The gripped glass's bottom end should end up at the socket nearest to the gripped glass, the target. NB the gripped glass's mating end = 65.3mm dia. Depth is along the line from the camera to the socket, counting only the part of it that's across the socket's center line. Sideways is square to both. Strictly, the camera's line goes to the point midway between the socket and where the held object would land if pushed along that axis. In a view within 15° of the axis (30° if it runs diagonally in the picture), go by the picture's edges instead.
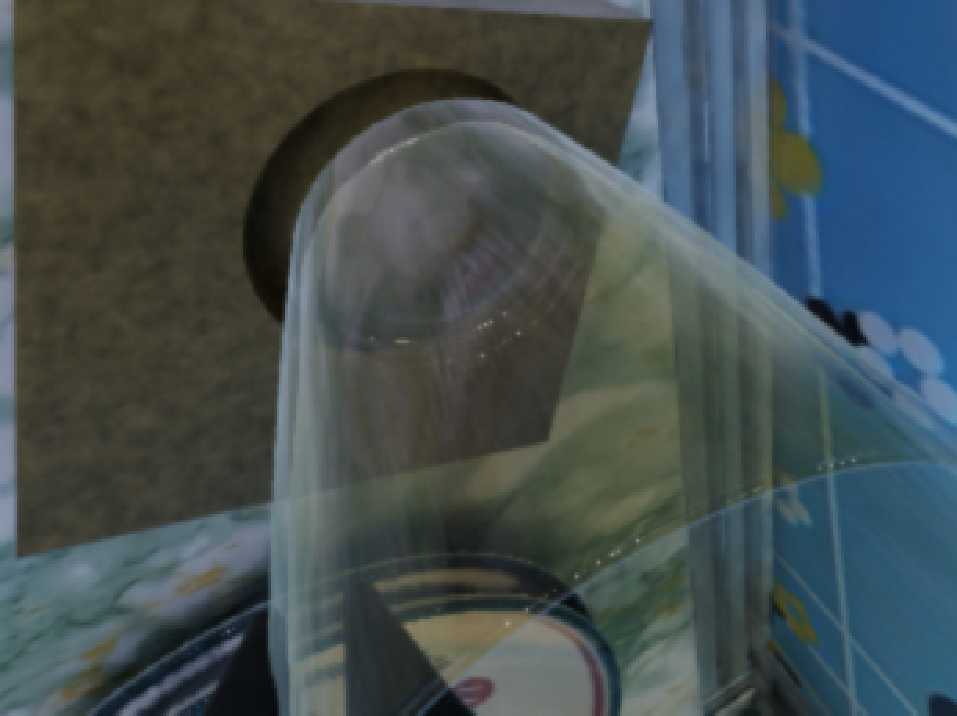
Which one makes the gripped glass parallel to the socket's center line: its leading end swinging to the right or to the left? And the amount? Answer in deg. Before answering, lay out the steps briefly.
Leading end at [442, 227]
50 mm back along its center line: [536, 424]
If it were straight, that would be at [566, 405]
The difference has a component of 35.5 px to the left
At about 6.87 px/mm, that's 35.5 / 6.87 = 5.2 mm
Its back end leans asin(5.2 / 50) = 6° that way, so its leading end points to the right
Answer: 6° left
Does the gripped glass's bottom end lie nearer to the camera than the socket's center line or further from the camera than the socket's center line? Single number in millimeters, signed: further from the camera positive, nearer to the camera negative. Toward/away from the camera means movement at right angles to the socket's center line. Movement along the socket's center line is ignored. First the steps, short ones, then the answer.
Leading end at [442, 227], socket at [407, 217]
Gap along the axis ≈ 4.2 mm
Pushed straight in, it lands at [435, 216]
Its miss has a component of 15.2 px further from the camera
Scale that way ≈ 3.79 px/mm
Offset = 15.2 / 3.79 = 4.0 mm
Answer: 4.0
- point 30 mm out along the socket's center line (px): [464, 307]
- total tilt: 6°
